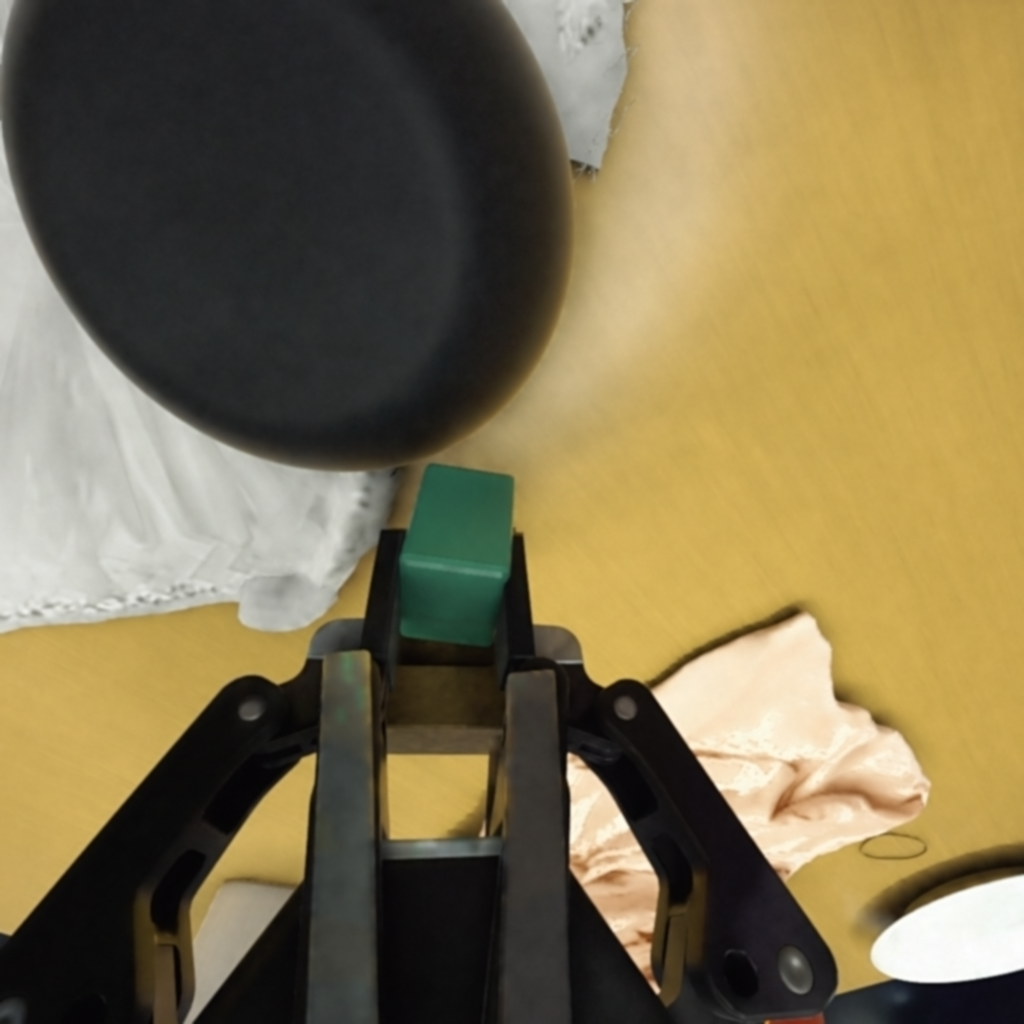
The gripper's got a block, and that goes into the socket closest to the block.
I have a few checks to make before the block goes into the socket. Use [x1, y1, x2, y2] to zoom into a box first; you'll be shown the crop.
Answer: [360, 480, 590, 710]
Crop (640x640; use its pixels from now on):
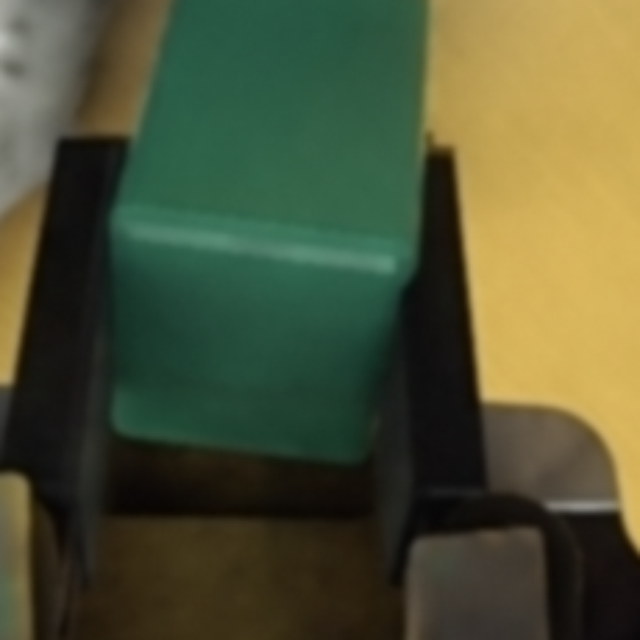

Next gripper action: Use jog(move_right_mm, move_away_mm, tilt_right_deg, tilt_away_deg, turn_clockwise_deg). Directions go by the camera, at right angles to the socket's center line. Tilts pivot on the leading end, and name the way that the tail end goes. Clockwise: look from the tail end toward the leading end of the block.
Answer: jog(-2.3, -1.4, -6, -4, -4)

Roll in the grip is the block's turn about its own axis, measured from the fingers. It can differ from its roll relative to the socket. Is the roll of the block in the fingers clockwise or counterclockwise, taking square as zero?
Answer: clockwise
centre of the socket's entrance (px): (246, 339)
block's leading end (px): (263, 307)
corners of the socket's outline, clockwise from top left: (132, 186), (382, 194), (380, 520), (79, 515)
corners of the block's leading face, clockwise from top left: (176, 169), (389, 199), (365, 471), (110, 439)
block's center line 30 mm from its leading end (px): (284, 138)
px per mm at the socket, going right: 8.2
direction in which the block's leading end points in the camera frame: [-0.16, 0.71, 0.68]
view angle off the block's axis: 36.7 degrees
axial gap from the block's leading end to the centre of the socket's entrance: 5 mm
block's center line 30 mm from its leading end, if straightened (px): (257, 154)
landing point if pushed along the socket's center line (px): (264, 328)
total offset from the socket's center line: 3 mm
